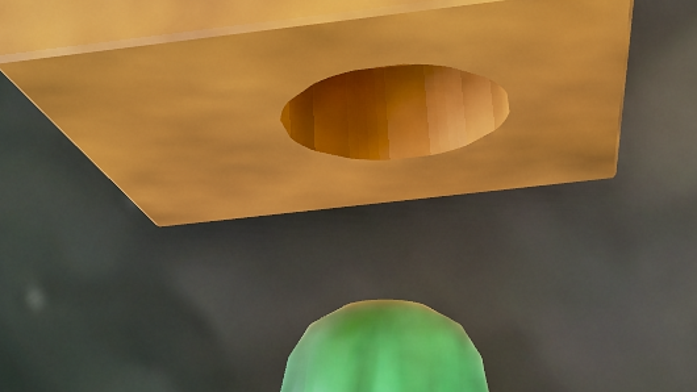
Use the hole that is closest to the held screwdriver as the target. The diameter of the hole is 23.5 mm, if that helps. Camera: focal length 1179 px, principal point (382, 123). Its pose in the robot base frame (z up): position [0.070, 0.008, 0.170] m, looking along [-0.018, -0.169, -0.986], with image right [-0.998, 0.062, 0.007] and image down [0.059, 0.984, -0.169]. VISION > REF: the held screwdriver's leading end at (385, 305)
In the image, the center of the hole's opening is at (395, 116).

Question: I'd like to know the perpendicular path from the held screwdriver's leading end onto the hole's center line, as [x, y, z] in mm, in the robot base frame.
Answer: [-2.4, 0.9, -3.6]

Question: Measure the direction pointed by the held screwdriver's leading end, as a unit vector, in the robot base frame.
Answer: [-0.06, -0.98, -0.21]

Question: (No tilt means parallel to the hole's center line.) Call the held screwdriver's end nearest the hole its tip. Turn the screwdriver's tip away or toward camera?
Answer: away

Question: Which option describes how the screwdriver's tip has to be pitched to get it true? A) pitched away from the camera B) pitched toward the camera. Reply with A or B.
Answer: A

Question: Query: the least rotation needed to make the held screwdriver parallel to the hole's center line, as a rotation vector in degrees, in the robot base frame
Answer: [2, -1, 4]

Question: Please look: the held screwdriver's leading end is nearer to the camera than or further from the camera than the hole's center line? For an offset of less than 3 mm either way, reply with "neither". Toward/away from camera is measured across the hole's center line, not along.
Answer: Nearer

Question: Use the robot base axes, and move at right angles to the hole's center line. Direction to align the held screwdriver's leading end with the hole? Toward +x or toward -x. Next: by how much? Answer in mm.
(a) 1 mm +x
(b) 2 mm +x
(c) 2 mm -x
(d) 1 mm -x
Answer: c

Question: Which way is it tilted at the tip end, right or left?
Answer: right

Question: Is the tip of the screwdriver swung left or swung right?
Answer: It's swung right.
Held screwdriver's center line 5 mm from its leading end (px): (385, 358)
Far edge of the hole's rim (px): (397, 159)
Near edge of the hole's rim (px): (393, 64)
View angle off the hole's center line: 66 degrees
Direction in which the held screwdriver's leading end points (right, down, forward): [0.00, -0.93, 0.37]
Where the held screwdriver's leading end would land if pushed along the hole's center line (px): (372, 102)
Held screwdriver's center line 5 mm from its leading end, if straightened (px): (388, 358)
